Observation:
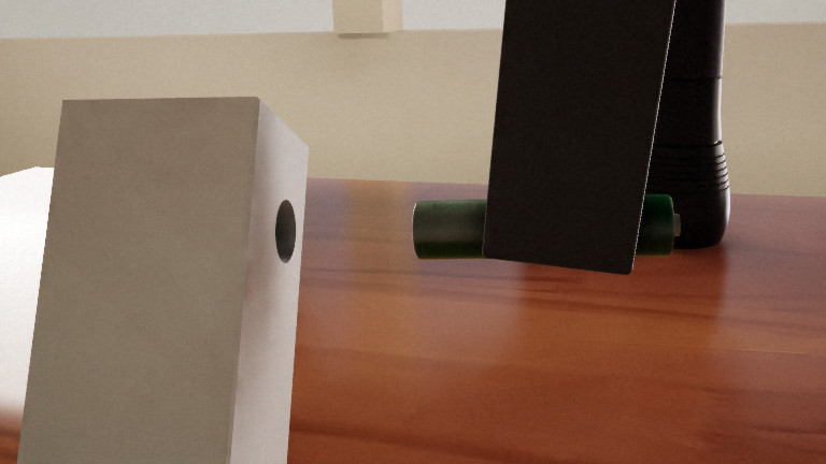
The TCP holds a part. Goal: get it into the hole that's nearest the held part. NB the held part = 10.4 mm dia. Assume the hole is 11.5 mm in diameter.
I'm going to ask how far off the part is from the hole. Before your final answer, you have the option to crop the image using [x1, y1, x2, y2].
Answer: [220, 80, 530, 390]
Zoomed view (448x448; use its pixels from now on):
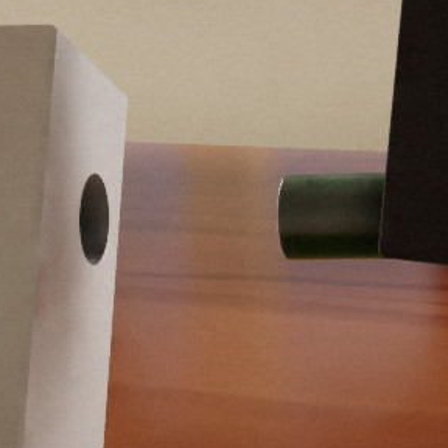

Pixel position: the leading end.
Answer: x=284, y=217

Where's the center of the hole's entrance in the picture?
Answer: x=94, y=219

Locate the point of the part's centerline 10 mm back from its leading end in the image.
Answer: x=365, y=216

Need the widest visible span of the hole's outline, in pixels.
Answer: 92

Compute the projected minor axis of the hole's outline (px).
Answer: 30

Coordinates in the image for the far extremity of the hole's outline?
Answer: x=109, y=219

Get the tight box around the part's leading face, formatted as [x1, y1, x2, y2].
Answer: [276, 175, 291, 260]

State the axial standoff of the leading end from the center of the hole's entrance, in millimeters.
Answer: 24

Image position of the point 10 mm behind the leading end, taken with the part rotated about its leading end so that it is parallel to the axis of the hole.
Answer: x=365, y=218

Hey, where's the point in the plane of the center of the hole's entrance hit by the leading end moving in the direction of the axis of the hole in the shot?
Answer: x=94, y=215

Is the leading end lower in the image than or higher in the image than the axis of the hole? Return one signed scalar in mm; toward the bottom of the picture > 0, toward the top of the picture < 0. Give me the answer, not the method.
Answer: 0

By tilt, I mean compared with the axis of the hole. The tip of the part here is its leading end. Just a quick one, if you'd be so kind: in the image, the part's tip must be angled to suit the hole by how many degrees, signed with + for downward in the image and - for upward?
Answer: -1.8°

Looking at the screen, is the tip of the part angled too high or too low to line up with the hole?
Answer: Too low
